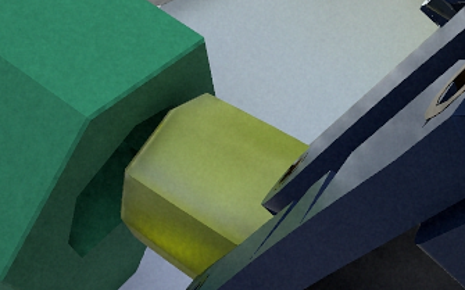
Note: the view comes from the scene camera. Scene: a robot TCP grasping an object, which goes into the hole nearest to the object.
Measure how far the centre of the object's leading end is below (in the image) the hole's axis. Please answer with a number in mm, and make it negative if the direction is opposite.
-7.6
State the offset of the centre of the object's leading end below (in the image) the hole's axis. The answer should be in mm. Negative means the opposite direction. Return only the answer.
-7.6
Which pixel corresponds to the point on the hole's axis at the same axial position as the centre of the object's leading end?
(144, 191)
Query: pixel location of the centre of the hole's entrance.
(127, 179)
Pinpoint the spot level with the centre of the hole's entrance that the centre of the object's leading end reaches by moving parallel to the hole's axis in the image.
(149, 147)
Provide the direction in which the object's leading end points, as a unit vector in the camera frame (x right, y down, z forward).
[-0.83, -0.47, 0.31]
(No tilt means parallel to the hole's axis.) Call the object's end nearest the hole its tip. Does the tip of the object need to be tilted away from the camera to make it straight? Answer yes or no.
no
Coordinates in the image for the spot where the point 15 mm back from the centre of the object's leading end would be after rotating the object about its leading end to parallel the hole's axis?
(227, 202)
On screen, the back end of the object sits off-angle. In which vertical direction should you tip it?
Down
